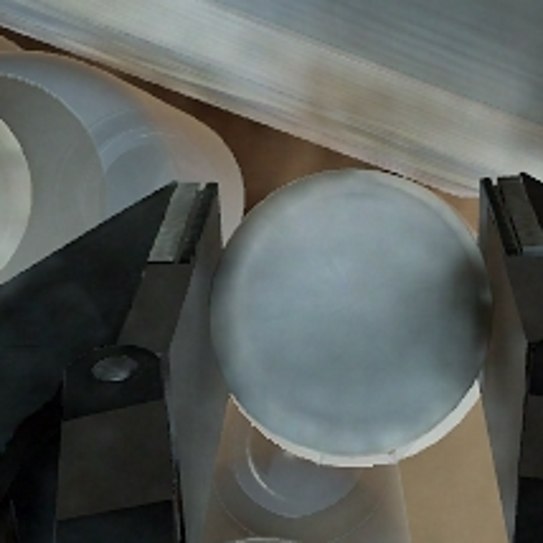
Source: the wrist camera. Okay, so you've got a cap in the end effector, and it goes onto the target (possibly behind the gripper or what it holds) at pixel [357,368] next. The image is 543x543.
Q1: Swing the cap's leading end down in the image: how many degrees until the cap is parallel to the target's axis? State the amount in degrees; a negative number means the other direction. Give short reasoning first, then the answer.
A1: Leading end at [352, 322]
10 mm back along its center line: [352, 312]
If it were straight, that would be at [352, 332]
The difference has a component of 19.8 px up in the image
At about 8.72 px/mm, that's 19.8 / 8.72 = 2.3 mm
Its back end leans asin(2.3 / 10) = 13° that way, so its leading end points down in the image
=> -13
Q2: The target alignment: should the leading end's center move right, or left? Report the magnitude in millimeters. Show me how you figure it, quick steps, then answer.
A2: Leading end at [352, 322], target at [357, 368]
Gap along the axis ≈ 9.8 mm
Pushed straight on, it lands at [352, 314]
Its miss has a component of 4.9 px left
Scale that way ≈ 7.49 px/mm
Offset = 4.9 / 7.49 = 0.7 mm
=> right, 0.7 mm
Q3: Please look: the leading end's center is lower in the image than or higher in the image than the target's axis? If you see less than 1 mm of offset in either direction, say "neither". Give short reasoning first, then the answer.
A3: Leading end at [352, 322], target at [357, 368]
Gap along the axis ≈ 9.8 mm
Pushed straight on, it lands at [352, 314]
Its miss has a component of 54.4 px up in the image
Scale that way ≈ 7.53 px/mm
Offset = 54.4 / 7.53 = 7.2 mm
=> higher
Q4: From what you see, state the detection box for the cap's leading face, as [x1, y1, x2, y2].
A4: [222, 198, 480, 456]
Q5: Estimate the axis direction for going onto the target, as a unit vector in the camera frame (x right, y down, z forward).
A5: [-0.09, 0.05, 0.99]
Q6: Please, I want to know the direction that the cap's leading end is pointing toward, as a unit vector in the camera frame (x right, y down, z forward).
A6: [-0.08, 0.28, 0.96]
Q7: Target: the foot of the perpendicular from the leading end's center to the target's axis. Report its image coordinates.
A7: [357, 381]
